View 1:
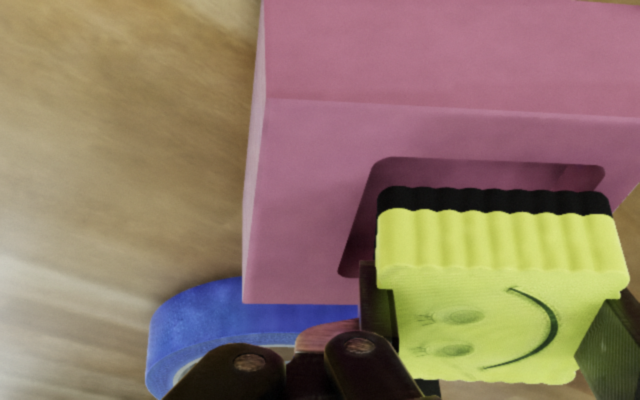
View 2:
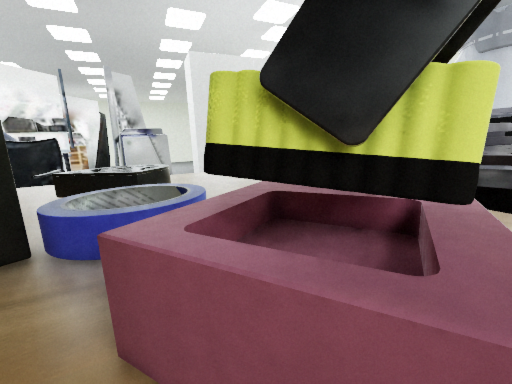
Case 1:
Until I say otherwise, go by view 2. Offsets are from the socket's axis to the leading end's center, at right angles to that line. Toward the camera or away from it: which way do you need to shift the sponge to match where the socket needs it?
Away
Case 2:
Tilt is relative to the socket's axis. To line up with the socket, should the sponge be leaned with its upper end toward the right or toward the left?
Its upper end should be leaned toward the left.
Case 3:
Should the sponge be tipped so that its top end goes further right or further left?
left
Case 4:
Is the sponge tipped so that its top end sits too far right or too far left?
right
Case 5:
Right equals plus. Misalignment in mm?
2.9 mm
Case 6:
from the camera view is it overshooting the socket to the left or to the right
to the right
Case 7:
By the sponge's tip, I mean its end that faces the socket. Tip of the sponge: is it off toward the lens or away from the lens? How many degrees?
Toward the lens, 5.4°
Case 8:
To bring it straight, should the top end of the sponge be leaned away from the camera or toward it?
Lean it 5.4 degrees toward the camera.
